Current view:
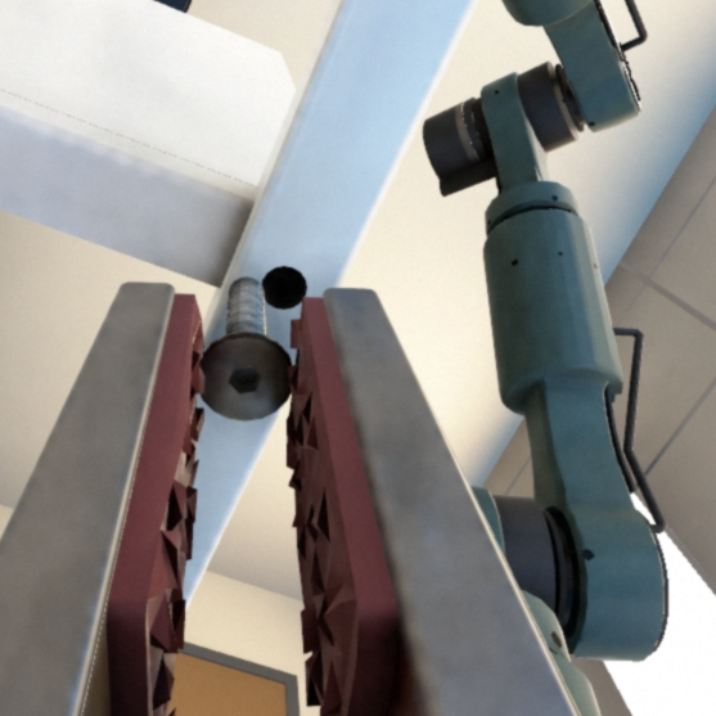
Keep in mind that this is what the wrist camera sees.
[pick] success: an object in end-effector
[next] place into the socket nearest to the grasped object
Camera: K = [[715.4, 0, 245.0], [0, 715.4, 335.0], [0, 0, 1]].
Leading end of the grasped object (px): (246, 291)
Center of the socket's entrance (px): (283, 288)
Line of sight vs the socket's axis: 20.7°
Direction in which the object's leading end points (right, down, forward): [0.01, -0.41, 0.91]
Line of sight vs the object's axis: 20.6°
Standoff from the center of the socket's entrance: 1.9 mm
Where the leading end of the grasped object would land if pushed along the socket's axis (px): (246, 286)
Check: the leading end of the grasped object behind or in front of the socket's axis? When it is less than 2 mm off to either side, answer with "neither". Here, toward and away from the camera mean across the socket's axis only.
neither
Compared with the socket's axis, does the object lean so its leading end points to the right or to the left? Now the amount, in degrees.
Left, 1.0°
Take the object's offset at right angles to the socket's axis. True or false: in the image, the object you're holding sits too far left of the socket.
True
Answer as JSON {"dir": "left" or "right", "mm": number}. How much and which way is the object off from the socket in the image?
{"dir": "left", "mm": 5.2}
